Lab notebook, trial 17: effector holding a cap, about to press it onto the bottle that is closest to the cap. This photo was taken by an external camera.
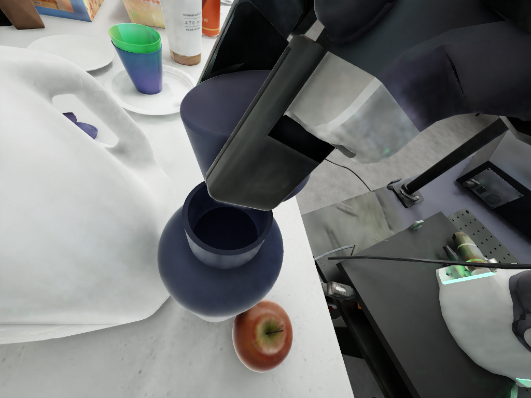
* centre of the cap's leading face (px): x=257, y=166
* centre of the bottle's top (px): x=229, y=211
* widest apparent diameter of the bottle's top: 91 px
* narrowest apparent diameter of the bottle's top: 80 px
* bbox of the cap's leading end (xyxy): [203, 135, 311, 208]
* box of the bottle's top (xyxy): [182, 175, 273, 255]
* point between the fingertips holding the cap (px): x=224, y=153
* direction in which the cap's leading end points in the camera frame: [0.03, 0.62, 0.78]
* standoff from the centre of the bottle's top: 13 mm
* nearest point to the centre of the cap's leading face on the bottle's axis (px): x=232, y=193
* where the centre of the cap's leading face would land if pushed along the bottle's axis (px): x=252, y=185
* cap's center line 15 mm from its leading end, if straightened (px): x=265, y=137
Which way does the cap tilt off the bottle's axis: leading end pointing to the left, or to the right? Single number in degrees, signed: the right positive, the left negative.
+14.4
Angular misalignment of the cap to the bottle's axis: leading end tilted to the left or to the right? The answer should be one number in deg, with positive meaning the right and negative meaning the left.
+14.4
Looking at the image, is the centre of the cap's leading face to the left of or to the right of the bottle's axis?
right
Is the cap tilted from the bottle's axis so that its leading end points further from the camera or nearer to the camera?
nearer
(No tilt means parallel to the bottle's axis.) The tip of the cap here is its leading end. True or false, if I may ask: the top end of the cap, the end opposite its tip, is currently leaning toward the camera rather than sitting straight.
False
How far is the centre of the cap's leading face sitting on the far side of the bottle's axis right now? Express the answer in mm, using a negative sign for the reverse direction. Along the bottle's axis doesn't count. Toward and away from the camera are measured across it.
+15
